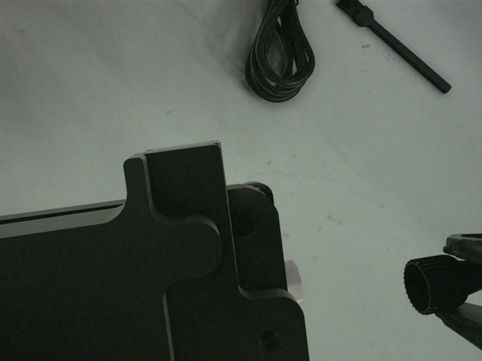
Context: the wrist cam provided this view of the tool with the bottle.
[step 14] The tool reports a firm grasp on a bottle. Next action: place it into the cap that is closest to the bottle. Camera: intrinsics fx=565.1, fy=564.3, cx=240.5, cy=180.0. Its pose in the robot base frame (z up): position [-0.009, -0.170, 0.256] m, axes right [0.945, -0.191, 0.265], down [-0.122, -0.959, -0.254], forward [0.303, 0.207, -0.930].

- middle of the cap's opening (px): (416, 287)
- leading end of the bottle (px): (296, 281)
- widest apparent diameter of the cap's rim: 48 px
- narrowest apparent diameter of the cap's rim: 21 px
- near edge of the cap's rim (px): (427, 285)
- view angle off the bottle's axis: 75°
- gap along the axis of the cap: 33.8 mm
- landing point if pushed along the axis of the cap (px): (407, 259)
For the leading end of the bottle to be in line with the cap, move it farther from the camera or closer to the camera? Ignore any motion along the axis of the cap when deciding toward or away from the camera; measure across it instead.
closer
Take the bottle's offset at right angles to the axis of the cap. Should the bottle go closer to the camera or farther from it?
Closer
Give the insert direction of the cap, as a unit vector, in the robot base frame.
[0.99, 0.00, 0.11]
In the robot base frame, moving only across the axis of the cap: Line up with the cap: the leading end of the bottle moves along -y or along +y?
-y
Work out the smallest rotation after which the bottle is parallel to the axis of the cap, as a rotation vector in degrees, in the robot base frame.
[0, 0, 0]
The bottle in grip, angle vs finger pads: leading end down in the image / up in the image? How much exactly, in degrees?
Unclear from this view: somewhere between 12° up and 27° down. A closer look or another angle would help.
